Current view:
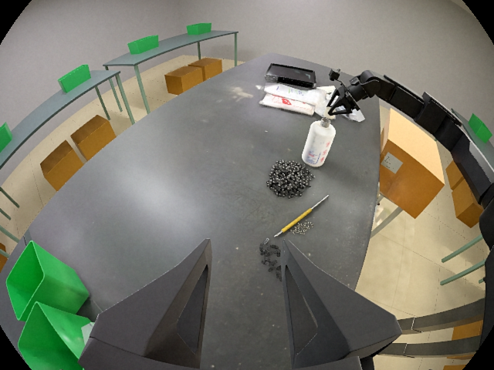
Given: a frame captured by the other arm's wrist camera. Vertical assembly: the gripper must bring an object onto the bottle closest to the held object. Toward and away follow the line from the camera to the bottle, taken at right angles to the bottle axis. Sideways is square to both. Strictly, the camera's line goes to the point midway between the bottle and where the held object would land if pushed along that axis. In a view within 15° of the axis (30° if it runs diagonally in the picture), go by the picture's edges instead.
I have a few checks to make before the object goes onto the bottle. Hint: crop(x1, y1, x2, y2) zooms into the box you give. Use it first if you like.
crop(280, 50, 380, 150)
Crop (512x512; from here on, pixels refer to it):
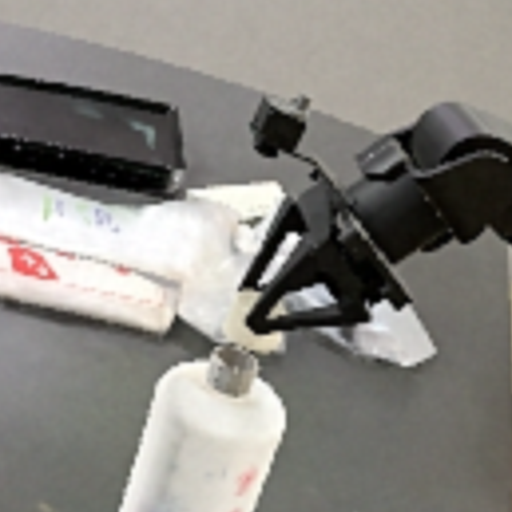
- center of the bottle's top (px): [236, 358]
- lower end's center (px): [250, 335]
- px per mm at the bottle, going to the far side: 0.7
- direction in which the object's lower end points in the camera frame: [-0.02, 0.59, 0.81]
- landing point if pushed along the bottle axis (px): [244, 355]

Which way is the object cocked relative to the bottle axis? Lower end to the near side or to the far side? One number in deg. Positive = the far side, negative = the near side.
2

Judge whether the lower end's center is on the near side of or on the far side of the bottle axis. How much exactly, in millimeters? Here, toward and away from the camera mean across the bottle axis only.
Hard to tell from this view: somewhere between 1.0 mm to the near side and 23.0 mm to the far side. I'd look again from closer, or from another side.
